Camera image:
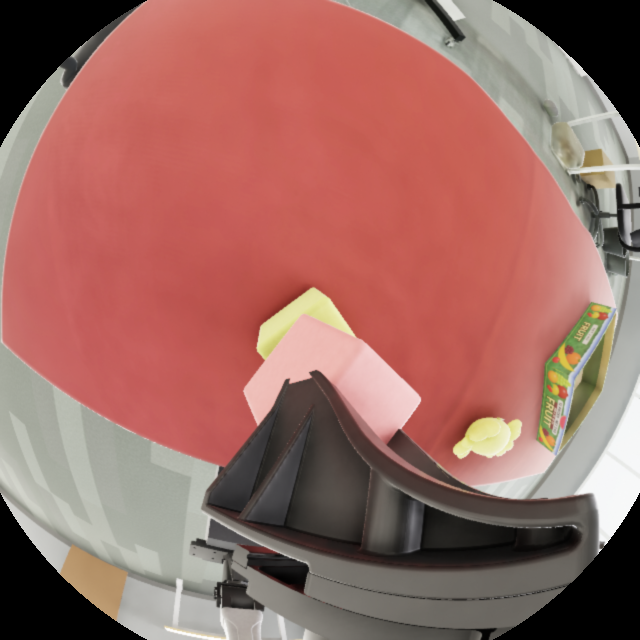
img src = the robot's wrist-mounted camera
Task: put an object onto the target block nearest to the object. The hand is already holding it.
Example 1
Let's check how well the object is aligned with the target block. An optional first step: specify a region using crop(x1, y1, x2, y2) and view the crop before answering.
crop(170, 240, 410, 480)
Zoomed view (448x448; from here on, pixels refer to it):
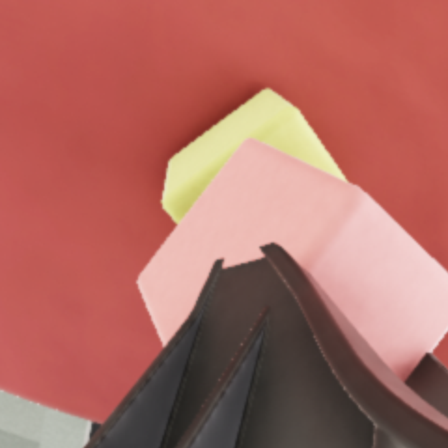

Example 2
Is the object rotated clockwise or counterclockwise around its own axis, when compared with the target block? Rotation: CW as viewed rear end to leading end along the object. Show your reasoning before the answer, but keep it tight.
Across its leading end, its midline runs from (204, 318) to (306, 186)
Matched to the target block, that would run from (192, 309) to (316, 197)
So it's rolled about 12° counterclockwise
=> counterclockwise

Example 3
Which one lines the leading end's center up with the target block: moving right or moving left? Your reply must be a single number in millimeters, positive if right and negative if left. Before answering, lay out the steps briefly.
Leading end at (254, 253), target block at (275, 218)
Gap along the axis ≈ 12.3 mm
Pushed straight on, it lands at (250, 238)
Its miss has a component of 30.6 px left
Scale that way ≈ 2.72 px/mm
Offset = 30.6 / 2.72 = 11.2 mm
=> +11.2

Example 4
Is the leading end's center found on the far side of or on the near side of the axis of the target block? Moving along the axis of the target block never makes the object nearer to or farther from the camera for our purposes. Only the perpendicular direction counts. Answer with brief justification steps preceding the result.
Leading end at (254, 253), target block at (275, 218)
Gap along the axis ≈ 12.3 mm
Pushed straight on, it lands at (250, 238)
Its miss has a component of 10.2 px to the far side
Scale that way ≈ 2.46 px/mm
Offset = 10.2 / 2.46 = 4.1 mm
=> far side

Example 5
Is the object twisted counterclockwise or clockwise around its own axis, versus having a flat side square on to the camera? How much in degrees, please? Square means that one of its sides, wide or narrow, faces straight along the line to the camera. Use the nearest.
counterclockwise, 9 degrees

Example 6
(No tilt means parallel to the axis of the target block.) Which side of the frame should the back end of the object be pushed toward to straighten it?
Left

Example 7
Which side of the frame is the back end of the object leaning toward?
Right

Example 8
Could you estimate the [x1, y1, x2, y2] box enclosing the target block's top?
[161, 106, 379, 314]

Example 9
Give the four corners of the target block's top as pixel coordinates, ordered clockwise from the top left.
(161, 204), (294, 106), (379, 229), (259, 314)

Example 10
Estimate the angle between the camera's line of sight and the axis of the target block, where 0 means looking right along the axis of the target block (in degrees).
24 degrees

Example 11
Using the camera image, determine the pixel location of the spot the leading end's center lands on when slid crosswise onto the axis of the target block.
(281, 232)
